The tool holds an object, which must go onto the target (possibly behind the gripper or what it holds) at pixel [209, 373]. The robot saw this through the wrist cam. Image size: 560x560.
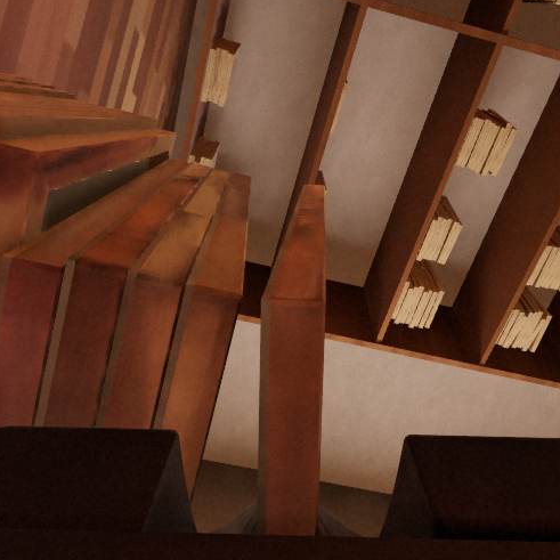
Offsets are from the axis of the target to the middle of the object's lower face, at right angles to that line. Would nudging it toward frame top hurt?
No

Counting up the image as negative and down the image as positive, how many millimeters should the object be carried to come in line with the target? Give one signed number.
-1.2 mm

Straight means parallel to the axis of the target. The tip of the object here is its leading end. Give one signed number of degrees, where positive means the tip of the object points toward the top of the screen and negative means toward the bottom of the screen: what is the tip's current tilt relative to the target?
-8

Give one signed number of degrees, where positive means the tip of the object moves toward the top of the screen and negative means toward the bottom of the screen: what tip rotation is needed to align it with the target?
8

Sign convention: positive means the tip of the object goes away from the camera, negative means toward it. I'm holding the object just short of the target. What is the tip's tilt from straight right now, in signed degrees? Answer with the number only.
13

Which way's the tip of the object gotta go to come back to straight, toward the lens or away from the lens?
Toward
